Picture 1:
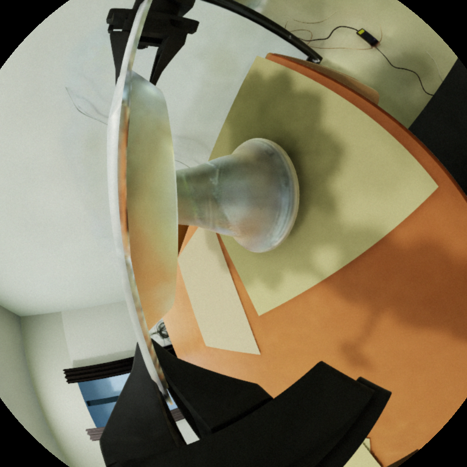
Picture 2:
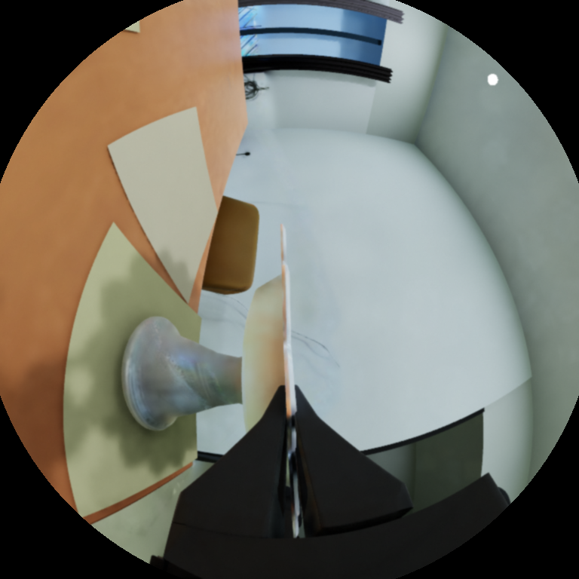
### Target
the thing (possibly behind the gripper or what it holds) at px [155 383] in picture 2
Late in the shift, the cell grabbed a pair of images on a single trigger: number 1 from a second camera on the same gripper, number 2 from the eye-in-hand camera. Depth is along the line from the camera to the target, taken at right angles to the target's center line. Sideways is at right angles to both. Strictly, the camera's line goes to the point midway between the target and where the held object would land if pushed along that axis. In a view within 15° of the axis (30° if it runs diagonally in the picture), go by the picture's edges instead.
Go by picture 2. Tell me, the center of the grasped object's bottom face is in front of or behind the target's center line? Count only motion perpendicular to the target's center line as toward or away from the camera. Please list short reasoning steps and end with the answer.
Picture 2: leading end at (158, 373), target at (155, 383)
Picture 1: leading end at (254, 195), target at (261, 181)
Let g be the gap along the axis, d the offset away from picture 2's camera, and s the offset downward in picture 2
s ≈ -13.1 mm
In picture 2 it looks 2.8 mm out along the axis: 0.82 g + 0.57 d + 0.02 s = 2.8
In picture 1 it looks 17.6 mm across the axis (down is positive): -0.64 d - 0.76 s = 17.6
Solving: g = 12.0 mm, d = -11.9 mm
Answer: In front
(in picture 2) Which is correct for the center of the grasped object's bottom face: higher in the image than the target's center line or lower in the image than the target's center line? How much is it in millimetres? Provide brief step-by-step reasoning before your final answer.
Leading end at (158, 373), target at (155, 383)
Gap along the axis ≈ 11.7 mm
Pushed straight on, it lands at (150, 372)
Its miss has a component of 10.0 px toward the top of the picture
Scale that way ≈ 0.76 px/mm
Offset = 10.0 / 0.76 = 13.2 mm
Answer: Higher, 13.2 mm
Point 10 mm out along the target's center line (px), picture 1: (255, 181)
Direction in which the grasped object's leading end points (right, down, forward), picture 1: [0.83, -0.12, 0.54]
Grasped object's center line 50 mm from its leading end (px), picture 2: (193, 377)
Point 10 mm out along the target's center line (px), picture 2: (161, 384)
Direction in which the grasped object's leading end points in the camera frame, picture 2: [-1.00, 0.03, -0.04]
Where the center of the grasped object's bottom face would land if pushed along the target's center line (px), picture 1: (261, 195)
